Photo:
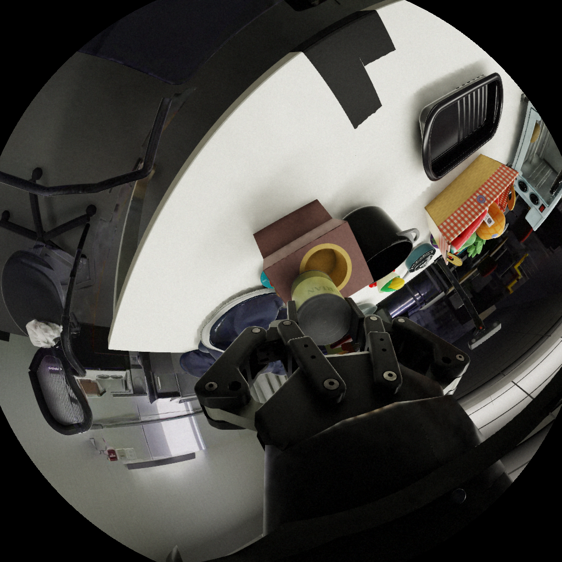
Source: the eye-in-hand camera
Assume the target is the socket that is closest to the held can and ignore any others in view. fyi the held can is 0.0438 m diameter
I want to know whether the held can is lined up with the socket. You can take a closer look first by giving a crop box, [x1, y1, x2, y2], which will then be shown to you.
[260, 190, 400, 330]
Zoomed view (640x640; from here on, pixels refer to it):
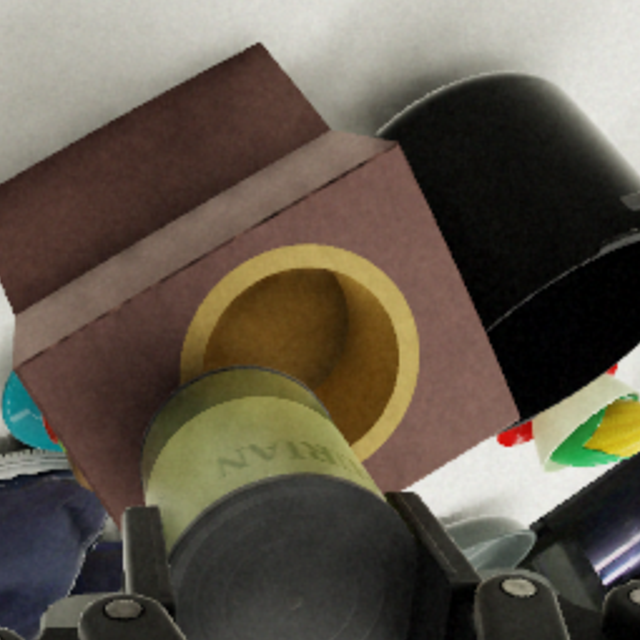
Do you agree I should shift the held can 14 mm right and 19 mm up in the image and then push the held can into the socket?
Not yet. Tilt the held can's back end 3° right, pivoting on its leading end. Then make that move, and push it straight in.
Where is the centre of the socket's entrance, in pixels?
(303, 368)
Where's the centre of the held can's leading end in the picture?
(239, 460)
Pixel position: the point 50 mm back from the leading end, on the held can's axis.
(281, 570)
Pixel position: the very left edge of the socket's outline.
(202, 370)
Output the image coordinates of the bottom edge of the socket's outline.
(296, 464)
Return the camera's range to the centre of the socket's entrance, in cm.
21.3 cm
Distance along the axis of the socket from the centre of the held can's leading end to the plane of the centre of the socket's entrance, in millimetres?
5 mm
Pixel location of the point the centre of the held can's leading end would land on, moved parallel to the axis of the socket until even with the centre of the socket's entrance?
(234, 452)
